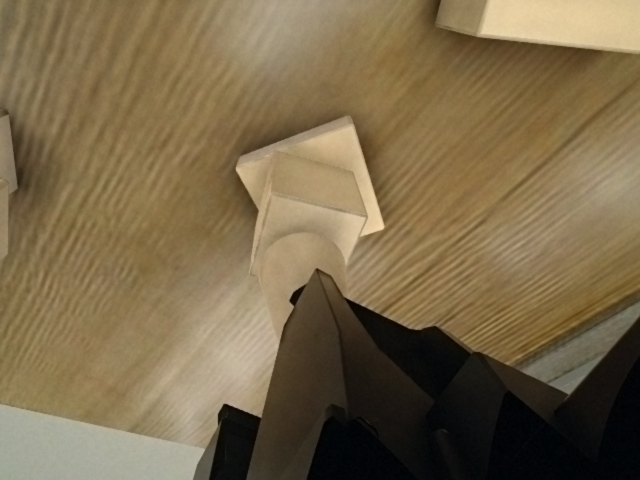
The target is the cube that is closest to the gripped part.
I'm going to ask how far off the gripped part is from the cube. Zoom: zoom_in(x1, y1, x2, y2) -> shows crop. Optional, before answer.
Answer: zoom_in(160, 130, 400, 370)
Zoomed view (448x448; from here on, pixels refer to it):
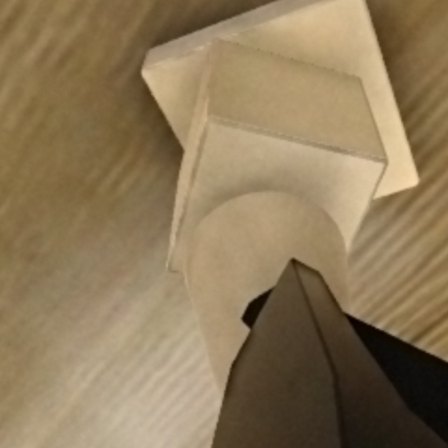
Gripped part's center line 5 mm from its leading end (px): (269, 281)
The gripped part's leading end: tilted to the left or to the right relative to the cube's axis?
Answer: Left
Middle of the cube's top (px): (273, 219)
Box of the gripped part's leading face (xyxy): [184, 189, 345, 330]
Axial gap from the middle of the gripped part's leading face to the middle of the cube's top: 9 mm
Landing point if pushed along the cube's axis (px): (264, 225)
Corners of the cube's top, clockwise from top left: (204, 116), (393, 160), (327, 301), (164, 273)
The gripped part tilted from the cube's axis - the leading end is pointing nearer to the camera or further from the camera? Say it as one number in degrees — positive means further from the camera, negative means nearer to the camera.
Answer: 12
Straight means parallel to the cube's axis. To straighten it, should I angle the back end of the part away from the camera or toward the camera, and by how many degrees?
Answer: Away from the camera, 12 degrees
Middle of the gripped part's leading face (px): (266, 264)
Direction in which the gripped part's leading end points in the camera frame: [-0.14, -0.42, 0.90]
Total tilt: 12°
